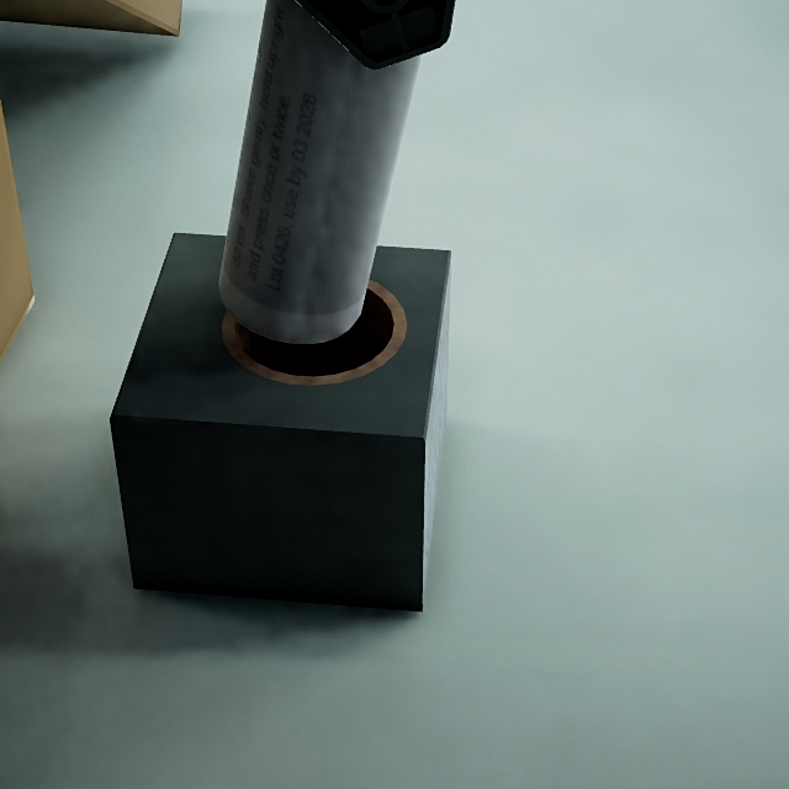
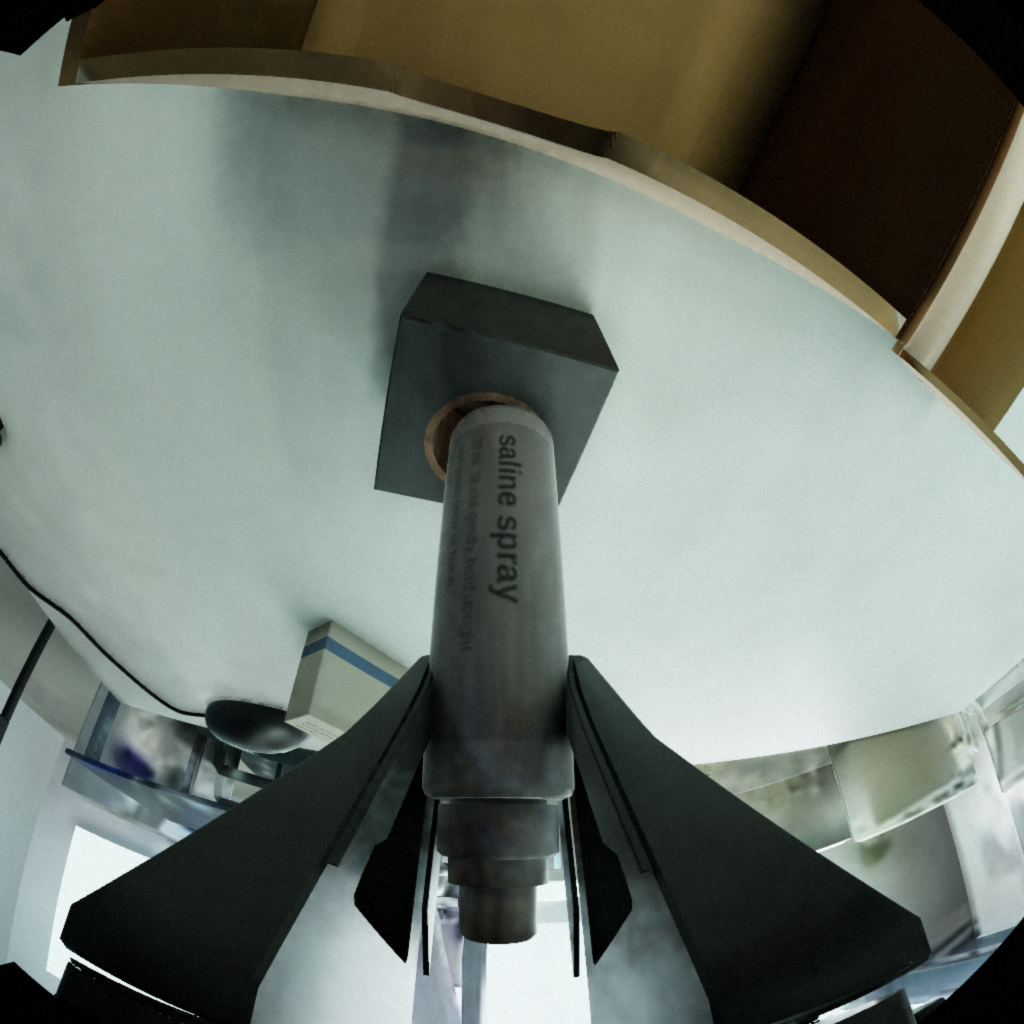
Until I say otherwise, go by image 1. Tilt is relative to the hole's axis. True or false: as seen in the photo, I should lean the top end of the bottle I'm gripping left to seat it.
True
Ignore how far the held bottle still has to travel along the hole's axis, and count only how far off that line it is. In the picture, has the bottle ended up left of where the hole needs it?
Yes
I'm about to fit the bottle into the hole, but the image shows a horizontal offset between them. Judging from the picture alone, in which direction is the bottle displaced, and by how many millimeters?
Left, 4.6 mm.
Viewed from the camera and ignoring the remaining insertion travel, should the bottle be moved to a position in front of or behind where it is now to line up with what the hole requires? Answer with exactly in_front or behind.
in_front
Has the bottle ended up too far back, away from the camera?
Yes
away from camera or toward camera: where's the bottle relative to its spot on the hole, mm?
away from camera, 3.9 mm
